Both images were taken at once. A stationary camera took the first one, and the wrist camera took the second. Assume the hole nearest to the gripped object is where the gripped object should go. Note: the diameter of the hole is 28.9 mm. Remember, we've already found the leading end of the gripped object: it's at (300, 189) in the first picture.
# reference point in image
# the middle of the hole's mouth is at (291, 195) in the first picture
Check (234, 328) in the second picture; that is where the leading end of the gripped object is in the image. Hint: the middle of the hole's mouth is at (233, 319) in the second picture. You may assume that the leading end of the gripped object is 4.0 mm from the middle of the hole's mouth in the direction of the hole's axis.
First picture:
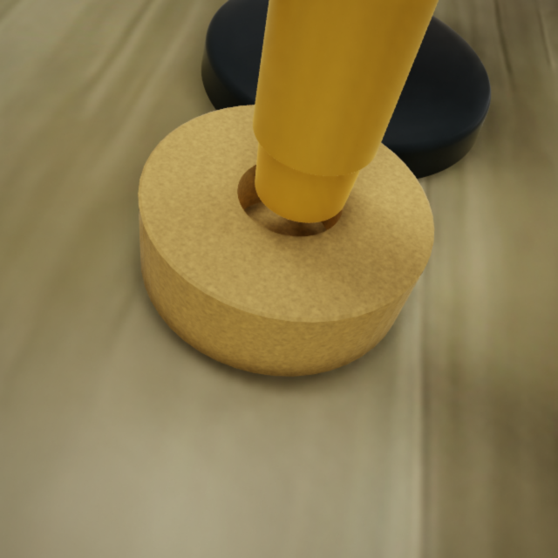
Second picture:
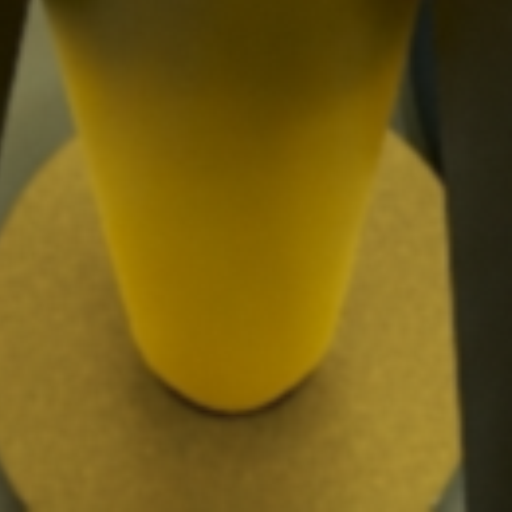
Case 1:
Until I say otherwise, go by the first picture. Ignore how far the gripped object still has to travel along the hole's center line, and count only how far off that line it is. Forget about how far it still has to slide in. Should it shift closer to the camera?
No

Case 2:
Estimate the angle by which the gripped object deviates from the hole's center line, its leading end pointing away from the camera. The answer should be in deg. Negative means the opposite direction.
0
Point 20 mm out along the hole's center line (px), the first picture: (305, 136)
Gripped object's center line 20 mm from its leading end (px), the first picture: (316, 128)
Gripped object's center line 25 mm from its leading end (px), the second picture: (234, 283)
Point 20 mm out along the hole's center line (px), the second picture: (232, 284)
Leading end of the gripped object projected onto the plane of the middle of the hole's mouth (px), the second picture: (234, 335)
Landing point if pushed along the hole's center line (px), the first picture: (297, 200)

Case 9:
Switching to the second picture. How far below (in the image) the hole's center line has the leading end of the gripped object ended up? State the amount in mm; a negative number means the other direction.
+2.3

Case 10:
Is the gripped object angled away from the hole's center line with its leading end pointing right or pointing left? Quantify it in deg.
0°
